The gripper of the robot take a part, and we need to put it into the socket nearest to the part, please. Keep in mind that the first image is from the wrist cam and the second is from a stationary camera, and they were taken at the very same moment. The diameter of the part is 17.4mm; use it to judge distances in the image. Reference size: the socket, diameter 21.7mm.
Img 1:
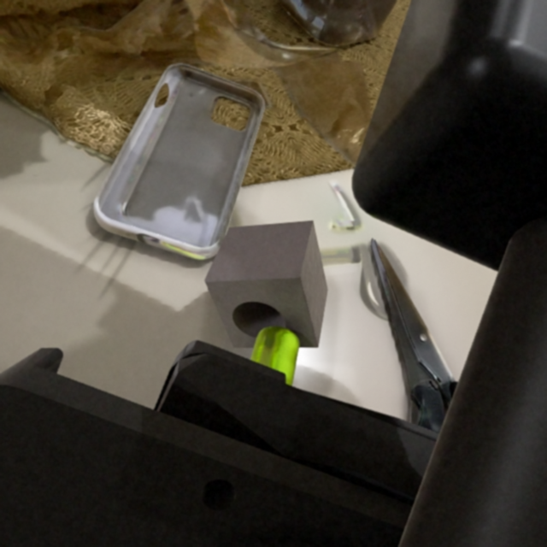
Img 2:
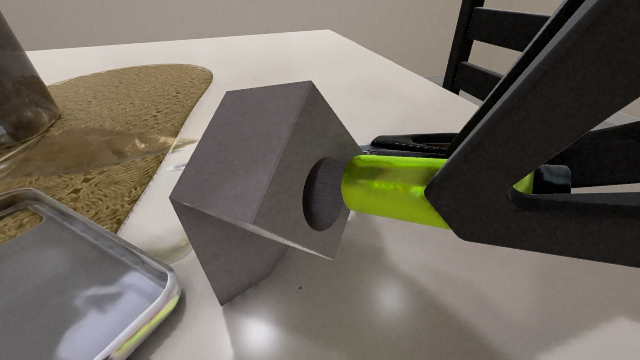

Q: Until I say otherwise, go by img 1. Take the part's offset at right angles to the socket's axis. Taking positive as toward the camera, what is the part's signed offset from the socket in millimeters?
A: -3.6 mm
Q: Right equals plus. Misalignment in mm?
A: 9.8 mm
